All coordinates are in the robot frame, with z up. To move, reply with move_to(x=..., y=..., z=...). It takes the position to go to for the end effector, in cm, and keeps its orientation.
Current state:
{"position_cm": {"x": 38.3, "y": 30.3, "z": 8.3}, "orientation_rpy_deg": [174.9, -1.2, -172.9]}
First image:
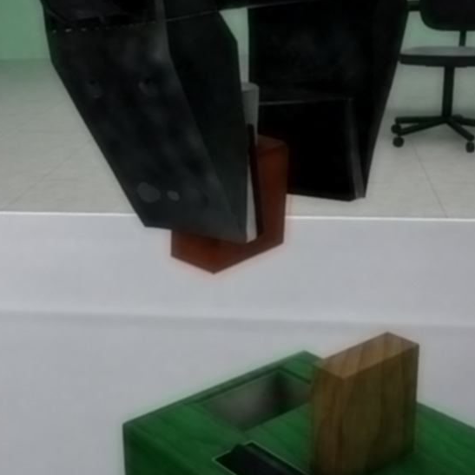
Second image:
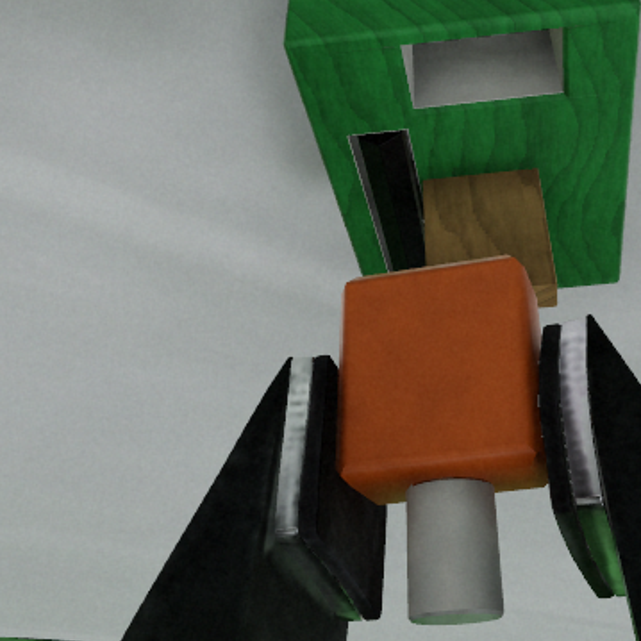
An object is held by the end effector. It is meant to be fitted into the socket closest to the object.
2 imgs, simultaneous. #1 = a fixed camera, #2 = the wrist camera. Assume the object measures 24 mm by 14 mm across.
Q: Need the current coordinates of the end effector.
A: {"x": 38.3, "y": 30.3, "z": 8.3}
